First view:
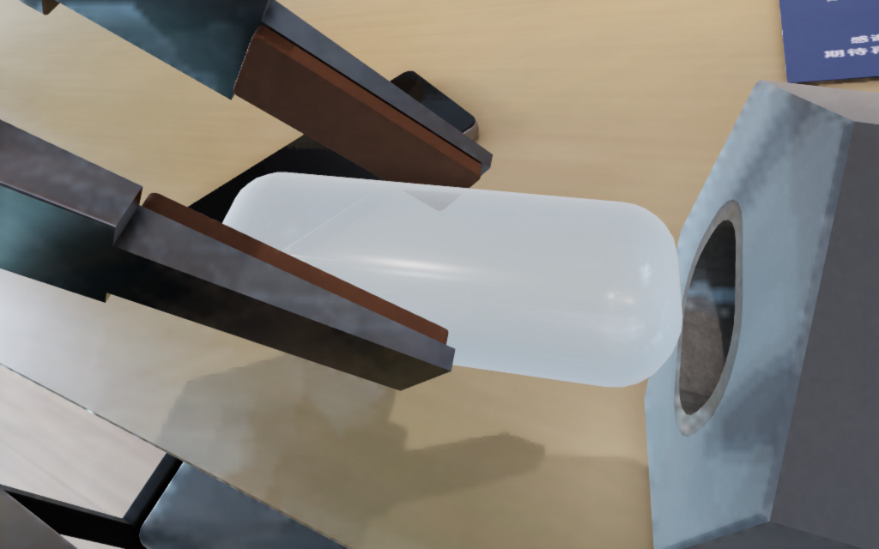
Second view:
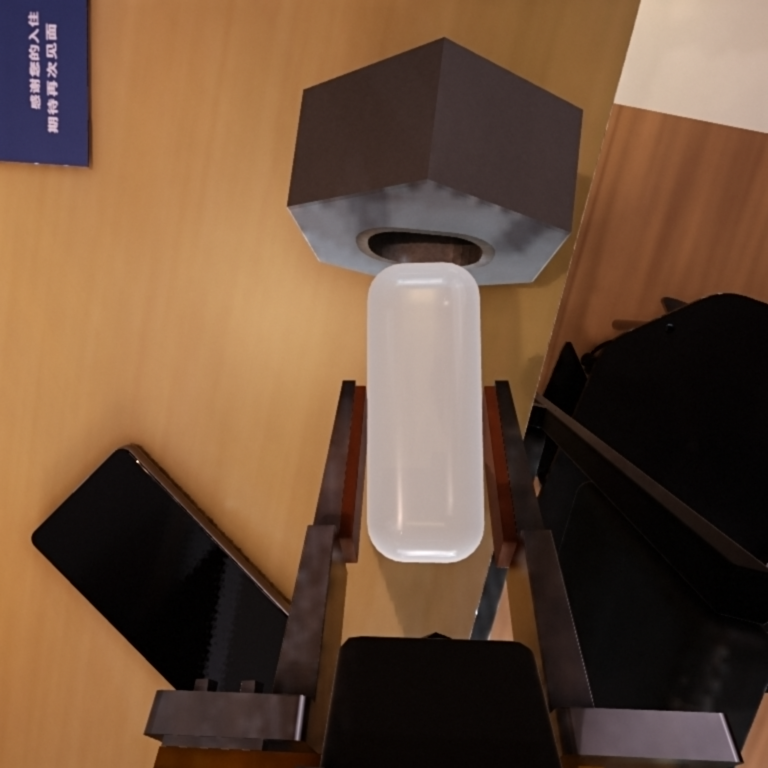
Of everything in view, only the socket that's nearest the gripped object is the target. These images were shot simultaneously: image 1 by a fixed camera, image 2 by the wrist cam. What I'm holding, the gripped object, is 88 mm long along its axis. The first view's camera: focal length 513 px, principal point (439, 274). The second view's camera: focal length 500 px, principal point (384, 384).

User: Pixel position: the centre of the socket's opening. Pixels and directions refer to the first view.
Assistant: (705, 315)
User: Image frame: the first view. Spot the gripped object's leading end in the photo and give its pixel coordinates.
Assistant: (674, 299)
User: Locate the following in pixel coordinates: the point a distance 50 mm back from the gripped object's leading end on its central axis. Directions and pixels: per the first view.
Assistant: (406, 269)
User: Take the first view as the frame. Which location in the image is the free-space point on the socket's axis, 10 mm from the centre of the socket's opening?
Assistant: (648, 303)
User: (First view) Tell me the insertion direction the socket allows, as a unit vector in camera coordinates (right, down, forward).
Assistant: [0.95, 0.21, -0.23]
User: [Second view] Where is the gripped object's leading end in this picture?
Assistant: (422, 266)
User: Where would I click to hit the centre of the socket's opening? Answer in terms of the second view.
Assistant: (424, 250)
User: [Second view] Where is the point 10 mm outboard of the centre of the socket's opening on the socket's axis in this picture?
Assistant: (420, 281)
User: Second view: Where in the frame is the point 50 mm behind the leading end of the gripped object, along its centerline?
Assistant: (424, 429)
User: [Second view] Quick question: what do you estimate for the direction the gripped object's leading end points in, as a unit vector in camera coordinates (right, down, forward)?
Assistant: [0.00, -1.00, 0.09]
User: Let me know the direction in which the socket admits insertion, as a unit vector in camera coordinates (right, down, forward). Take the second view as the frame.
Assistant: [0.12, -0.99, 0.08]
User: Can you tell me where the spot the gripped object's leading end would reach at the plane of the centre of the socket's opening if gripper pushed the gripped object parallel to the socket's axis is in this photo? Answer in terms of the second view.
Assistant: (425, 247)
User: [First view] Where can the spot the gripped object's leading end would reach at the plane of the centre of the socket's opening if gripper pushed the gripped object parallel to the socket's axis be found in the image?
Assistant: (711, 307)
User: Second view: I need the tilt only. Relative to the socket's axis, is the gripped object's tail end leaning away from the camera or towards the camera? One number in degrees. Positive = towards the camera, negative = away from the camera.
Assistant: 1
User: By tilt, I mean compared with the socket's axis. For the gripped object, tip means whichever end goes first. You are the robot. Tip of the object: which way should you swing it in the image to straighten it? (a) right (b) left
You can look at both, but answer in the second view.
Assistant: a
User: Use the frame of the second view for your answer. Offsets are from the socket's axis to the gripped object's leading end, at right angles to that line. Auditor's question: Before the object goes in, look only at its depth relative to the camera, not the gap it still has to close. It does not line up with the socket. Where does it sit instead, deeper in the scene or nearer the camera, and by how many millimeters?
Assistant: Nearer the camera, 3.2 mm
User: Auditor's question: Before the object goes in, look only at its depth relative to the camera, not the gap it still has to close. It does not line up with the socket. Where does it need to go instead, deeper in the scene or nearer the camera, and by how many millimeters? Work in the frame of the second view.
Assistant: Deeper in the scene, 3.2 mm
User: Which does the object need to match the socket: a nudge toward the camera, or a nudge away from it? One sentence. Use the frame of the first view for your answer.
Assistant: It needs a nudge away from the camera.
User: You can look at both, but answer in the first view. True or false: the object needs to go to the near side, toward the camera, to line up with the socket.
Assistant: False
